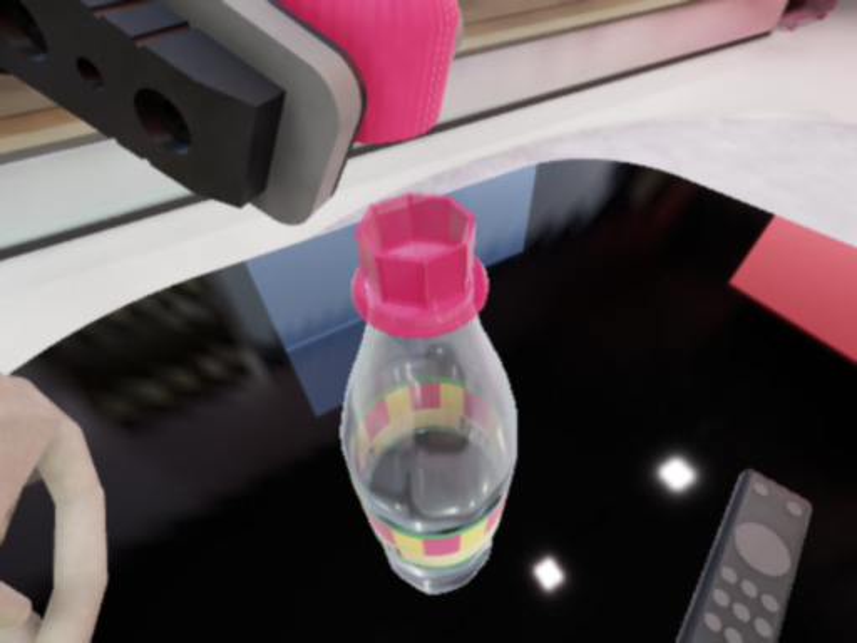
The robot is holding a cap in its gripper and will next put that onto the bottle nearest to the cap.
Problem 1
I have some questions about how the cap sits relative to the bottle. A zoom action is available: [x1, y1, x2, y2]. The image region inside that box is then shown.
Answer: [140, 0, 570, 430]
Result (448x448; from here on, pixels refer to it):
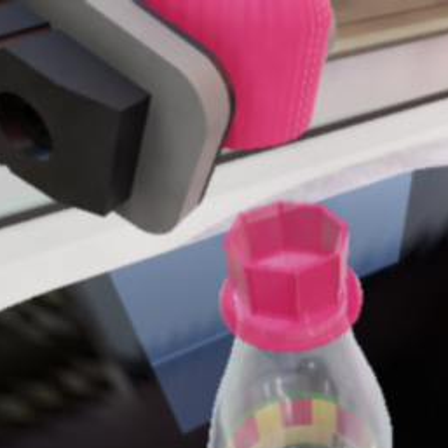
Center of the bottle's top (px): x=286, y=233
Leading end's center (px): x=210, y=97
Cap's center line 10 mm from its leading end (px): x=212, y=16
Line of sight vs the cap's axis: 68.6°
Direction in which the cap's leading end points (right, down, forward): [-0.17, 0.65, 0.74]
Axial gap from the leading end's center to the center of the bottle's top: 26.5 mm
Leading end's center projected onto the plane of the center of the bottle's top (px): x=236, y=246
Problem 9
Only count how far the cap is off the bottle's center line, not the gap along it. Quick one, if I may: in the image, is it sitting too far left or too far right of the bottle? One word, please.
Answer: left
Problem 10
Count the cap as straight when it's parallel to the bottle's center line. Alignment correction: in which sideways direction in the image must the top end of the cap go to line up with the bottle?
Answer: Left
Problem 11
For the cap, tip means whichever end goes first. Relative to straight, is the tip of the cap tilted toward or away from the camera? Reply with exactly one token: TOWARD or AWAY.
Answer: AWAY
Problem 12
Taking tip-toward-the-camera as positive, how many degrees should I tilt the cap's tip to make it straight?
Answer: 2.4 degrees
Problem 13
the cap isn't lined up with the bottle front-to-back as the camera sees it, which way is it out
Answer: forward, toward the camera
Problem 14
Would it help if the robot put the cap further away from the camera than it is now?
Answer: Yes
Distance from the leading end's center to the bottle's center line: 10.2 mm
